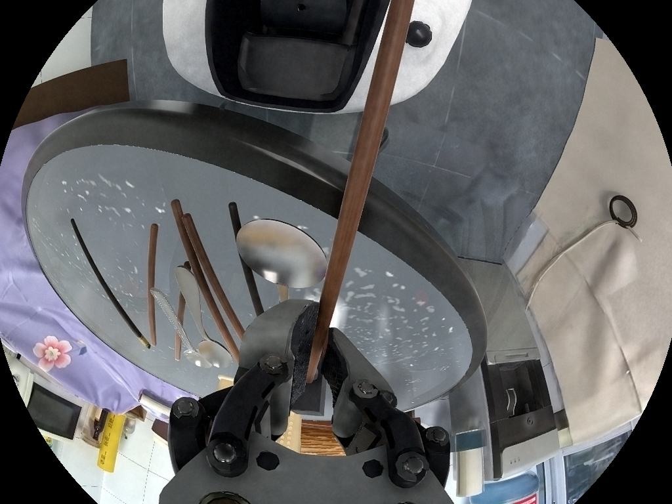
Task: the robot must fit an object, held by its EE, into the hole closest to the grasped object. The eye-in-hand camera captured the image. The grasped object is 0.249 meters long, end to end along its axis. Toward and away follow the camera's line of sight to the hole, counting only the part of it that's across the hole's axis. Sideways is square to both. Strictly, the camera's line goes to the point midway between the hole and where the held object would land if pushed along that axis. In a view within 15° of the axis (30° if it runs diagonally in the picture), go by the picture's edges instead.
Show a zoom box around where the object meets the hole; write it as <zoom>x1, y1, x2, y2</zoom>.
<zoom>260, 320, 360, 420</zoom>
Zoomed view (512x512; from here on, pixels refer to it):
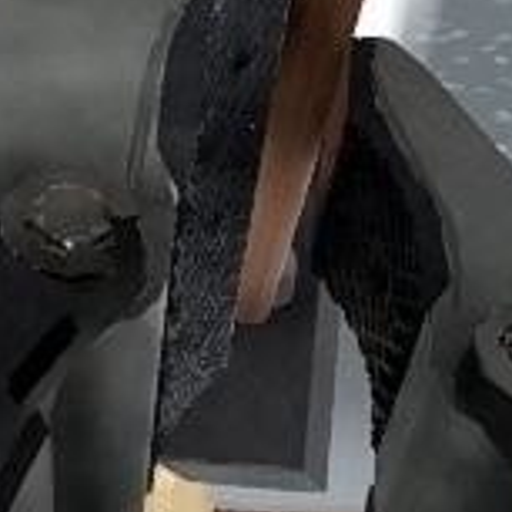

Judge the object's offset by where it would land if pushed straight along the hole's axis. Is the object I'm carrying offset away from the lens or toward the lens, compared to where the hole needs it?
It's offset toward the lens.

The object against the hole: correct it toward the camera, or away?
away

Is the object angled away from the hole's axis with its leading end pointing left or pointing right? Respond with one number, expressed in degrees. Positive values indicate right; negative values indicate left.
-16

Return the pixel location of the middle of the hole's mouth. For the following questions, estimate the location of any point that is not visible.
(261, 275)

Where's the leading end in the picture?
(244, 301)

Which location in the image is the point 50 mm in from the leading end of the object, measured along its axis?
(285, 145)

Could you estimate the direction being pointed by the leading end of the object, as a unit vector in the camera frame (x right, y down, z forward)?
[-0.18, 0.77, 0.61]

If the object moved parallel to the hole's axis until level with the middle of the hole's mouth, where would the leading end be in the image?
(249, 308)

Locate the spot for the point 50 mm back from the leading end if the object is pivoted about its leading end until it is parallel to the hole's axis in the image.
(157, 167)

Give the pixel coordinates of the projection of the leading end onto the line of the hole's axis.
(256, 267)
